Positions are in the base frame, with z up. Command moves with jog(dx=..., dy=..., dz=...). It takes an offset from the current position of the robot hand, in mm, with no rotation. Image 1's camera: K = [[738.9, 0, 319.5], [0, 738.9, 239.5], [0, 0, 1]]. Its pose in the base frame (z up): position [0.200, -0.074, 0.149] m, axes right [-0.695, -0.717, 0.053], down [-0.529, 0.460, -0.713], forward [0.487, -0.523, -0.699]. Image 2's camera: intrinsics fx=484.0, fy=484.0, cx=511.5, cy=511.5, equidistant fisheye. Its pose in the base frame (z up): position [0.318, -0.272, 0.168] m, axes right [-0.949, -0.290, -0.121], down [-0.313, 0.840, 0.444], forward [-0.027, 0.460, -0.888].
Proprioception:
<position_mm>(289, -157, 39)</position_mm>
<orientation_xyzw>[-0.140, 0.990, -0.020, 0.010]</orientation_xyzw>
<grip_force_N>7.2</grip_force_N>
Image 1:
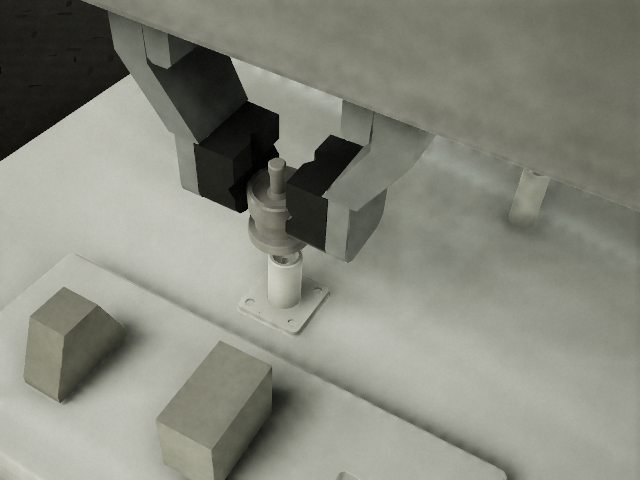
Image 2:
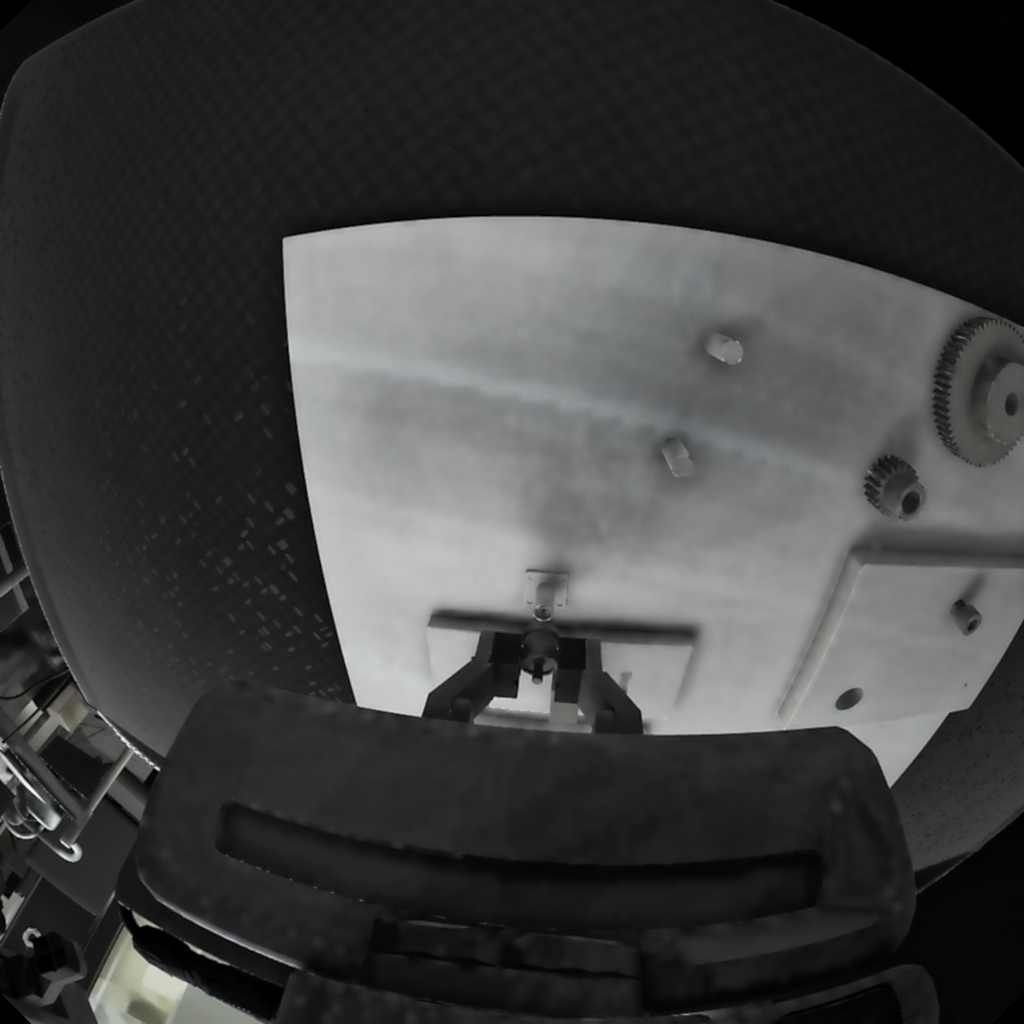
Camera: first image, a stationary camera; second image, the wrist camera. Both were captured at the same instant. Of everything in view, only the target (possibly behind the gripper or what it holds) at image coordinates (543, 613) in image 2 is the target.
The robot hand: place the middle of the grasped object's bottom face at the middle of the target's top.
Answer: jog(dx=1, dy=-2, dz=-10)
